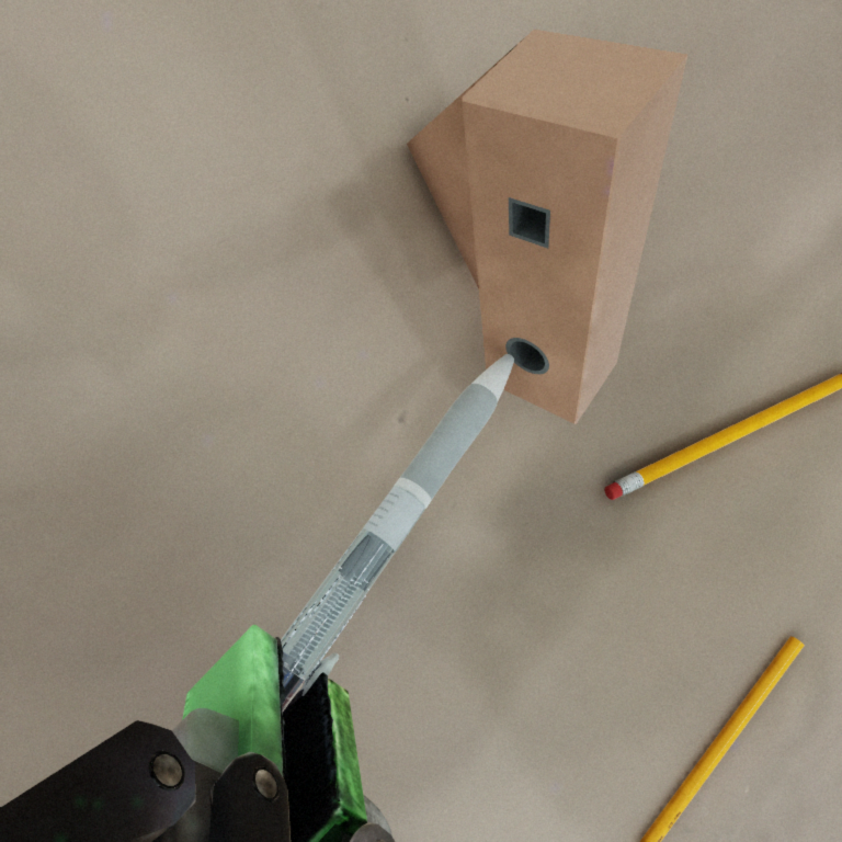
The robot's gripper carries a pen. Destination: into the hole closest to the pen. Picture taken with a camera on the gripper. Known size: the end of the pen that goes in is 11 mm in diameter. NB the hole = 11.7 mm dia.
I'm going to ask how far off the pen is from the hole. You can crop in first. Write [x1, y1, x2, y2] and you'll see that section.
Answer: [450, 310, 590, 450]
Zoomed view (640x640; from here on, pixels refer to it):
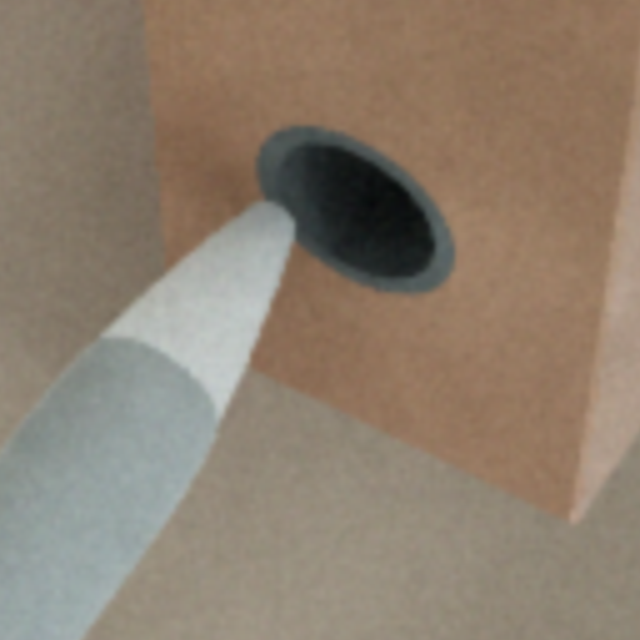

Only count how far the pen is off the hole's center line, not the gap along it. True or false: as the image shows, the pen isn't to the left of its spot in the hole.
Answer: False

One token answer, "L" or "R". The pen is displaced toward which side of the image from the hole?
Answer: L

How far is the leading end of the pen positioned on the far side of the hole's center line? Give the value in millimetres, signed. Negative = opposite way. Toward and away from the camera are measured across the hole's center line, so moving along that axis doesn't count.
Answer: 5.8

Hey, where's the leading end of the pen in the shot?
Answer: (274,217)

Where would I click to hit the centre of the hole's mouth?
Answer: (353,212)

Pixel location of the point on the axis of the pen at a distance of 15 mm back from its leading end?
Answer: (157,382)

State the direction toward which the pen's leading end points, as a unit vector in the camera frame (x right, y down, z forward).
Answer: [0.56, -0.74, 0.37]

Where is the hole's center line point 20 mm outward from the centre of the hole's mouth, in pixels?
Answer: (185,438)

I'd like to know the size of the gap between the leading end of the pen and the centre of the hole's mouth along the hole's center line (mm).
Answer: 0.3 mm

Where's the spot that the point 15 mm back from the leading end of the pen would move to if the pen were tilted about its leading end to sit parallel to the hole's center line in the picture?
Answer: (151,379)
